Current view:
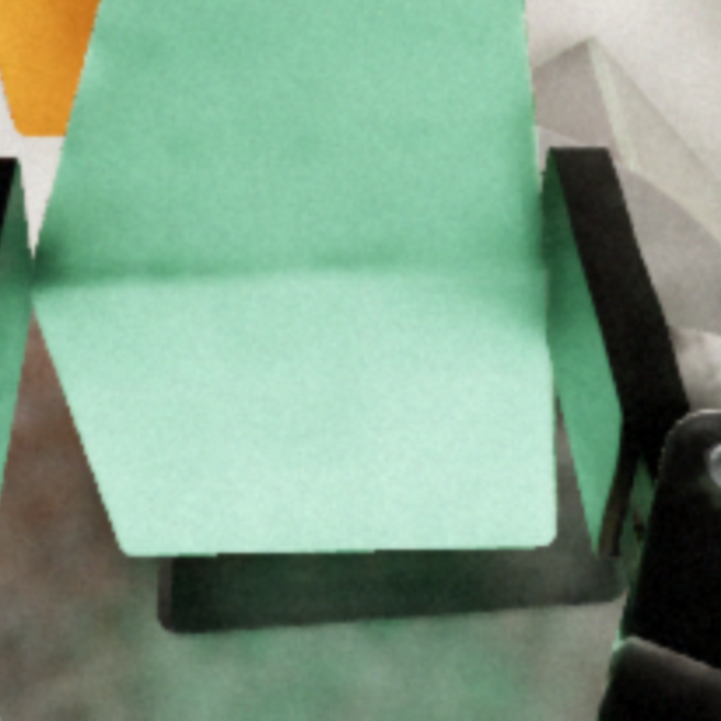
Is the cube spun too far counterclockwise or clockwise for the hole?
Clockwise
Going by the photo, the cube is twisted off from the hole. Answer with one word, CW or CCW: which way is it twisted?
CW
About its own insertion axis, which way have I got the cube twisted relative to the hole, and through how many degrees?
Clockwise, through 5 degrees.
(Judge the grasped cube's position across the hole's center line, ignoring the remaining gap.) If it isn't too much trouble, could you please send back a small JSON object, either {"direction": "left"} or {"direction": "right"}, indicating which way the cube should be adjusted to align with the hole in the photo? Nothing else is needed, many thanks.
{"direction": "right"}
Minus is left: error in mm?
-4.8 mm
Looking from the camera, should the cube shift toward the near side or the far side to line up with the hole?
Near side
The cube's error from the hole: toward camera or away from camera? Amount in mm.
Away from camera, 3.6 mm.
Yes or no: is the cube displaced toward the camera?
No
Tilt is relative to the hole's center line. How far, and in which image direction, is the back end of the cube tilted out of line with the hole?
4° to the left
